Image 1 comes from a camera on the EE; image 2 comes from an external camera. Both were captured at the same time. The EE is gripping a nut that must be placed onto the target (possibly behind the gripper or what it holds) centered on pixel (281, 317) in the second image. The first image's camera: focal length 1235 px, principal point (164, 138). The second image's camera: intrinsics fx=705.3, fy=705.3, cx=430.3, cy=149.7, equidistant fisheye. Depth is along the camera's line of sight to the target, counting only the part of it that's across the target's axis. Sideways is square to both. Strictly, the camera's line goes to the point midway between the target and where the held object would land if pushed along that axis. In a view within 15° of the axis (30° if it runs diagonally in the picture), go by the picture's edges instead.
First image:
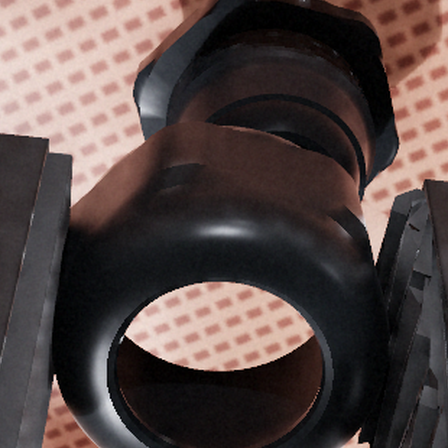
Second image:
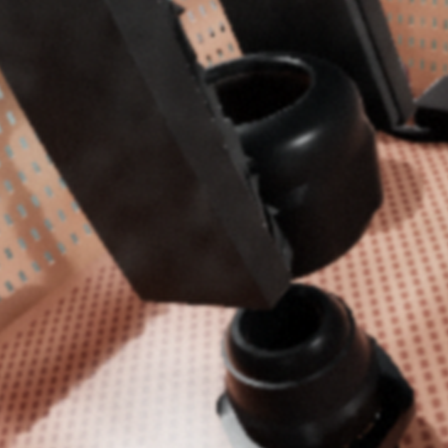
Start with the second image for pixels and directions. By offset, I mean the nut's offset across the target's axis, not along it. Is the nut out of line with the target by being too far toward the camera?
No
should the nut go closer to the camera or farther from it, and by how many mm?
closer to the camera, 6 mm
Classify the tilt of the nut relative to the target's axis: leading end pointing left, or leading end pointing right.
Left
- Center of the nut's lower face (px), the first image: (218, 259)
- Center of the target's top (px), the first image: (273, 194)
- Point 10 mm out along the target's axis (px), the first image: (277, 228)
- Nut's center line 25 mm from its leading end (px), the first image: (219, 368)
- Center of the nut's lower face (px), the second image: (273, 217)
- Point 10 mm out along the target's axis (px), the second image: (267, 279)
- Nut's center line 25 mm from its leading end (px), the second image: (243, 97)
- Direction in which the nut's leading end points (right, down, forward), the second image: [0.08, 0.84, 0.54]
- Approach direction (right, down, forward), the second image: [0.11, 0.84, 0.53]
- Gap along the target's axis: 18 mm
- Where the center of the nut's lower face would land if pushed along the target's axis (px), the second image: (296, 289)
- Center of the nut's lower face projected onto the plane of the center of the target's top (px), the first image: (218, 193)
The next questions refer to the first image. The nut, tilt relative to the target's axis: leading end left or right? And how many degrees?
0°
